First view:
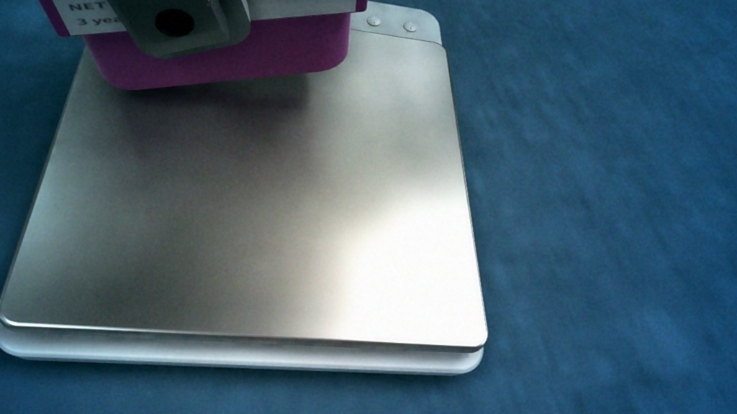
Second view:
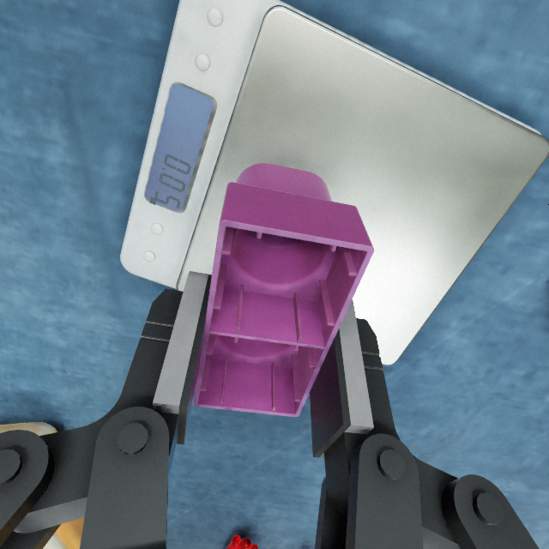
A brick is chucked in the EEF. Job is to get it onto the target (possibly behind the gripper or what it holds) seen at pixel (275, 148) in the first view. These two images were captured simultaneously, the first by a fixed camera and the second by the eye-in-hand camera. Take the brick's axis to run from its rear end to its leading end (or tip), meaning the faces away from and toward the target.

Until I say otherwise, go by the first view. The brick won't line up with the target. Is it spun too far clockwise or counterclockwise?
It's spun 10° too far counterclockwise.

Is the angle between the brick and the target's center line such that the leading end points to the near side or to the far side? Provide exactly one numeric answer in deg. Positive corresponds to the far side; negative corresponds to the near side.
5

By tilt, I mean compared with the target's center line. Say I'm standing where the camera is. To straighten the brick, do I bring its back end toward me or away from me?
Away

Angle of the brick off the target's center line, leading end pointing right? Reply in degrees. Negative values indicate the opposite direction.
8

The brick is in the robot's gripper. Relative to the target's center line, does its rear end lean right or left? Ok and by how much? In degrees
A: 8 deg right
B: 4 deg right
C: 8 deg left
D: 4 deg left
C

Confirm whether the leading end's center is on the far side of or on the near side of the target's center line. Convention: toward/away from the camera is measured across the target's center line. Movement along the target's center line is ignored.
Far side

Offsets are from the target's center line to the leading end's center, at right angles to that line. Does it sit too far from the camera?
Yes.

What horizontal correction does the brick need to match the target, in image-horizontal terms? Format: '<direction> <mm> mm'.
right 13.8 mm

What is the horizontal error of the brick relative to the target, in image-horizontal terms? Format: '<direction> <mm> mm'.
left 13.8 mm
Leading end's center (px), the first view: [226, 37]
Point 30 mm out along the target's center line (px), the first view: [287, 59]
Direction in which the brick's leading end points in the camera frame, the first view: [-0.08, 0.46, 0.88]
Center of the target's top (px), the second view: [345, 227]
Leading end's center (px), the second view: [267, 253]
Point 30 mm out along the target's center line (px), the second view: [363, 266]
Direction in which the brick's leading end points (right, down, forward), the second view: [-0.02, -0.61, 0.79]
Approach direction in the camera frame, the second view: [0.01, -0.47, 0.88]
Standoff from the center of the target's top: 12.2 mm
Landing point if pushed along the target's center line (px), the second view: [268, 239]
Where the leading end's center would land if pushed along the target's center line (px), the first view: [225, 73]

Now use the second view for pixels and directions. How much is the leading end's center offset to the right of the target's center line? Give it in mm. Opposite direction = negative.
-27.3

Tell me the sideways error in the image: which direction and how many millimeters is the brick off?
Left, 27.3 mm
